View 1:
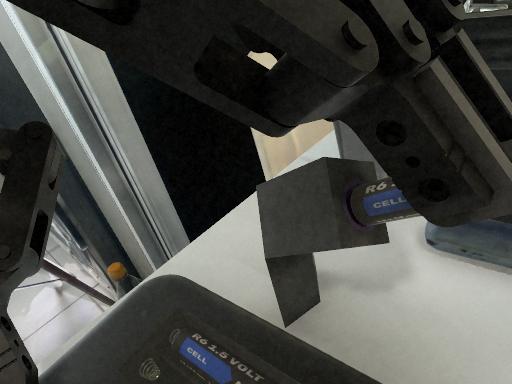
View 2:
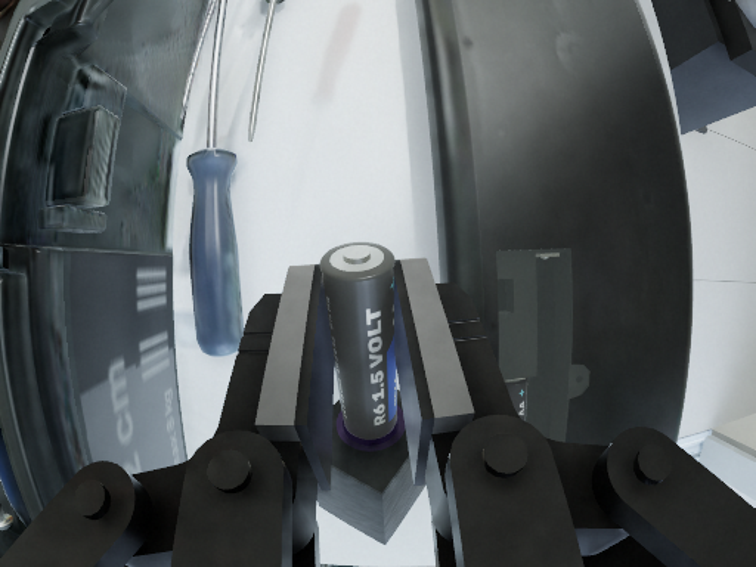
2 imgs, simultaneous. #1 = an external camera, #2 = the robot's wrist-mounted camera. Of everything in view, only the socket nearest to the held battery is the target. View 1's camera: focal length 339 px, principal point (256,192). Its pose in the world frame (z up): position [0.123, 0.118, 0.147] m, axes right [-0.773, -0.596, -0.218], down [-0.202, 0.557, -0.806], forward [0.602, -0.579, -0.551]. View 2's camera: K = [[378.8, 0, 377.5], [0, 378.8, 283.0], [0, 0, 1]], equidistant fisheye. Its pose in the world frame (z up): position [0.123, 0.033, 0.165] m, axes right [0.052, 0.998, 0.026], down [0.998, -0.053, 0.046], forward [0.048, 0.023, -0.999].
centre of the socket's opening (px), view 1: (361,204)
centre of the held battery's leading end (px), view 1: (363,205)
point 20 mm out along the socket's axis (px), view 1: (415,191)
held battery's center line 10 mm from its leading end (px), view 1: (388,199)
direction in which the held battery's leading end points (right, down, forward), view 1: [-0.56, 0.23, 0.79]
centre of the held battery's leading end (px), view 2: (370,419)
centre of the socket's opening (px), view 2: (370,422)
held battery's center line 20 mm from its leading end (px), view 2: (365,367)
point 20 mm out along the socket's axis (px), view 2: (366,370)
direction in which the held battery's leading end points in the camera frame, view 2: [0.04, 0.84, 0.54]
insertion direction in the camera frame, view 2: [0.03, 0.84, 0.54]
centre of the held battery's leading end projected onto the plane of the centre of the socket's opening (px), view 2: (370,420)
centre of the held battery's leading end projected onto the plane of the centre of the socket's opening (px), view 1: (362,206)
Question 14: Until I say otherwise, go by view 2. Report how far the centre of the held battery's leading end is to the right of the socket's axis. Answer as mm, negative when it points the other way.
0
